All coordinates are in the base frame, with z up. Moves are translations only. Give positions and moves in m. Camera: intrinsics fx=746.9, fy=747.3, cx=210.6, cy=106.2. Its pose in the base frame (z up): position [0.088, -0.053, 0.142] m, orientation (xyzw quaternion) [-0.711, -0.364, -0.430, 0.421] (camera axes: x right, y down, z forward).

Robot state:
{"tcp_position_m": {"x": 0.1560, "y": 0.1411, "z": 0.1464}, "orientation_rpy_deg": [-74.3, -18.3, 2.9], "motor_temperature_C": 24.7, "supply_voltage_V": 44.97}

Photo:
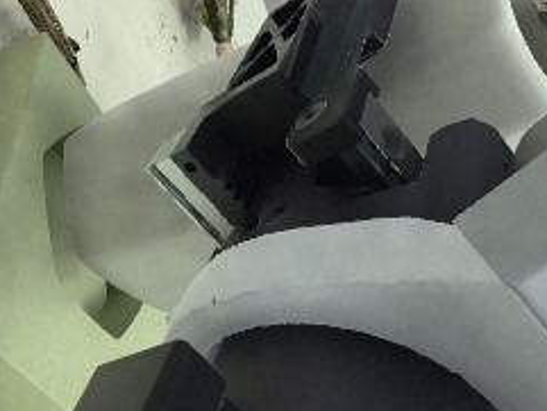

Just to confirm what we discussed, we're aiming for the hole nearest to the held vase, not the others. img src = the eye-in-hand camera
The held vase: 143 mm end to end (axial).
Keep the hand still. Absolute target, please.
{"x": 0.1560, "y": 0.1411, "z": 0.1464}
